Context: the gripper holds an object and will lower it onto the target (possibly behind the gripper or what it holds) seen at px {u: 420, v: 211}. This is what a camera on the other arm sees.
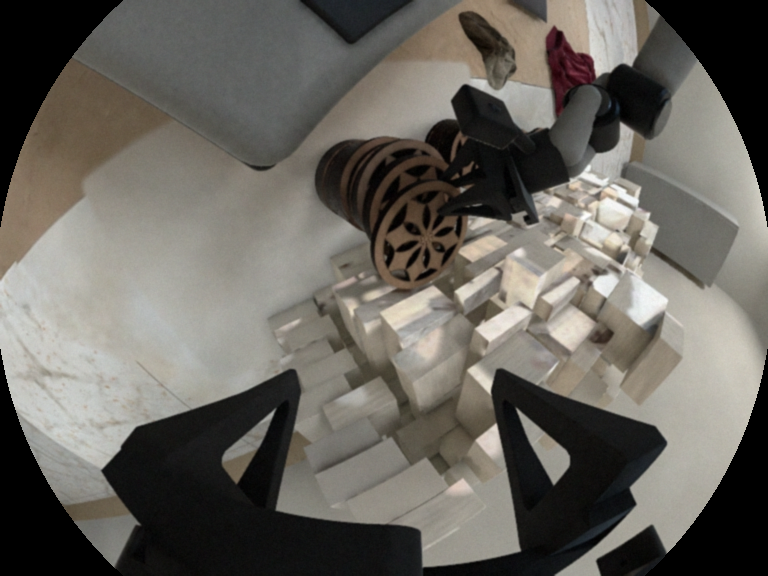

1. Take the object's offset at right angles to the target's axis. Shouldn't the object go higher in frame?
Yes

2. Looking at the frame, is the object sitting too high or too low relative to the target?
Too low

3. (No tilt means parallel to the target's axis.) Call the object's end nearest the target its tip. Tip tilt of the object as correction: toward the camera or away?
As correction, the tip should be tilted 2° away from the camera.

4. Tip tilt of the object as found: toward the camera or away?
As found, the tip is tilted 2° toward the camera.
